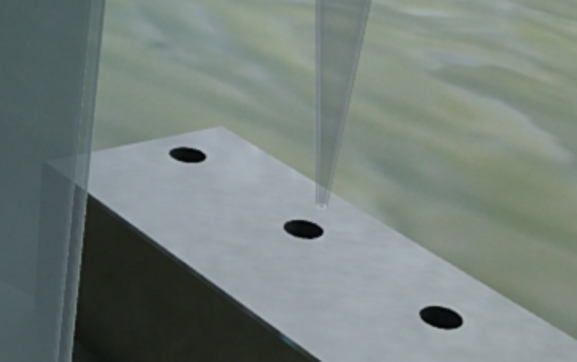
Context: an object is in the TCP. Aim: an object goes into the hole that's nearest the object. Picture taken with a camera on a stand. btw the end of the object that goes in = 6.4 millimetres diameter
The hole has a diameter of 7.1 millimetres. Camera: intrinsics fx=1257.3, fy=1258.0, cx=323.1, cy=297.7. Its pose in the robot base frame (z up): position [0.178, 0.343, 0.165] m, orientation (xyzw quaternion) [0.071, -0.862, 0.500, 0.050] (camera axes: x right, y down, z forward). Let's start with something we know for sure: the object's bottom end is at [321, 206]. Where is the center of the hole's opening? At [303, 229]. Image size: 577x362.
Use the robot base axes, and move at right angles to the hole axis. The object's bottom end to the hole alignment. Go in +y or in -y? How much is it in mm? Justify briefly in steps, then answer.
Move right ≈ -2.4 mm, along [-1.00, 0.00, 0.00]
Move away from the camera ≈ 6.2 mm, along [0.00, -1.00, 0.00]
y: -2.4 × 0.0 + 6.2 × -1.0 = -6.2 mm
=> -y, 6.2 mm

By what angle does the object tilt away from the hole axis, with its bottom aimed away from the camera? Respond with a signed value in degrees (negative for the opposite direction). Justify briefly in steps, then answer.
If it were straight, the object would be seen about 64° from end-on
It's seen about 58° from end-on
Its rear end leans 64 - 58 = 6° towards the camera, so its bottom points away from the camera
=> 6

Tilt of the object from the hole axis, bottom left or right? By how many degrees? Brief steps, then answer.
Bottom at [321, 206]
30 mm back along its center line: [338, 40]
If it were straight, that would be at [351, 35]
The difference has a component of 11.6 px left
At about 6.45 px/mm, that's 11.6 / 6.45 = 1.8 mm
Its rear end leans asin(1.8 / 30) = 3° that way, so its bottom points right
=> right, 3°

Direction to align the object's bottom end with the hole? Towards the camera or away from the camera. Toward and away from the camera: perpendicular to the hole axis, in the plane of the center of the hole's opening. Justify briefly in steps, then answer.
Bottom at [321, 206], hole at [303, 229]
Gap along the axis ≈ 7.9 mm
Pushed straight in, it lands at [314, 247]
Its miss has a component of 16.2 px towards the camera
Scale that way ≈ 2.63 px/mm
Offset = 16.2 / 2.63 = 6.2 mm
=> away

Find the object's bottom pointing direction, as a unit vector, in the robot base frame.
[-0.06, -0.11, -0.99]

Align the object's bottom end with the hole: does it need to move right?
no

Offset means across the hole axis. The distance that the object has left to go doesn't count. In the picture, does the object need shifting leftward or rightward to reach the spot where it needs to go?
It needs shifting leftward.

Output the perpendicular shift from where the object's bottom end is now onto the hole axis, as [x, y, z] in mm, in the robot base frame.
[2.4, -6.2, 0.0]

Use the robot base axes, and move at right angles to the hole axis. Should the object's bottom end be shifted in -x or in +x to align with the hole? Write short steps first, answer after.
Move right ≈ -2.4 mm, along [-1.00, 0.00, 0.00]
Move away from the camera ≈ 6.2 mm, along [0.00, -1.00, 0.00]
x: -2.4 × -1.0 + 6.2 × 0.0 = 2.4 mm
=> +x

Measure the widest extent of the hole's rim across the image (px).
41 px

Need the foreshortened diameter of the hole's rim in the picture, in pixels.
18 px

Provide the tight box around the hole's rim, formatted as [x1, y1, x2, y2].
[283, 219, 323, 239]

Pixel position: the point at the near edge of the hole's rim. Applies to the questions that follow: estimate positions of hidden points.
[301, 238]

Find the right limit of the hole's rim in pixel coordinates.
[323, 232]

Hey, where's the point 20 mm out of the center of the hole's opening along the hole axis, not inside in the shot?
[321, 123]

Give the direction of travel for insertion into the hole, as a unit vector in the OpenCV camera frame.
[-0.16, 0.85, 0.49]

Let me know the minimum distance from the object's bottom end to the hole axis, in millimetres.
6.6 mm
